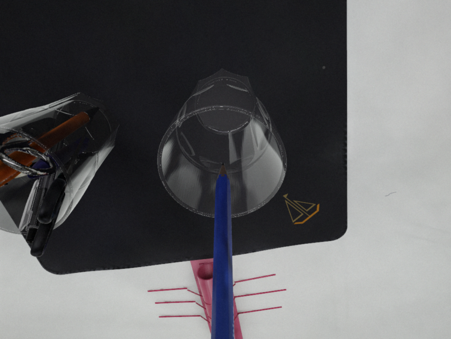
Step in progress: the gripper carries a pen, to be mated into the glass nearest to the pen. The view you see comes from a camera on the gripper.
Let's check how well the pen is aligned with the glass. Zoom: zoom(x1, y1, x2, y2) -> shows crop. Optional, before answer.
zoom(150, 70, 360, 280)
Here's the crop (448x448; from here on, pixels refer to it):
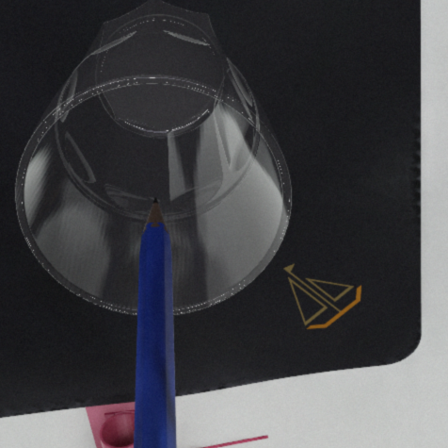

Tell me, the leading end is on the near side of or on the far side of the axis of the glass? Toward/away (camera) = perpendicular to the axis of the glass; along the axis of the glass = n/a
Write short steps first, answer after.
Leading end at [155, 198], glass at [153, 208]
Gap along the axis ≈ 4.2 mm
Pushed straight in, it lands at [156, 190]
Its miss has a component of 17.8 px to the near side
Scale that way ≈ 3.12 px/mm
Offset = 17.8 / 3.12 = 5.7 mm
So: Near side

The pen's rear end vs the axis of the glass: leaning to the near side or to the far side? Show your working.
Leading end at [155, 198]
50 mm back along its center line: [155, 332]
If it were straight, that would be at [150, 312]
The difference has a component of 20.5 px to the far side
At about 3.66 px/mm, that's 20.5 / 3.66 = 5.6 mm
Its rear end leans asin(5.6 / 50) = 6° that way, so its leading end points to the near side
So: Far side

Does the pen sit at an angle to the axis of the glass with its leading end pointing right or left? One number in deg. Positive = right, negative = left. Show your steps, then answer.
Leading end at [155, 198]
50 mm back along its center line: [155, 332]
If it were straight, that would be at [150, 312]
The difference has a component of 5.8 px right
At about 4.65 px/mm, that's 5.8 / 4.65 = 1.2 mm
Its rear end leans asin(1.2 / 50) = 1° that way, so its leading end points left
So: -1
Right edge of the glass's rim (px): [283, 214]
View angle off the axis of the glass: 30 deg
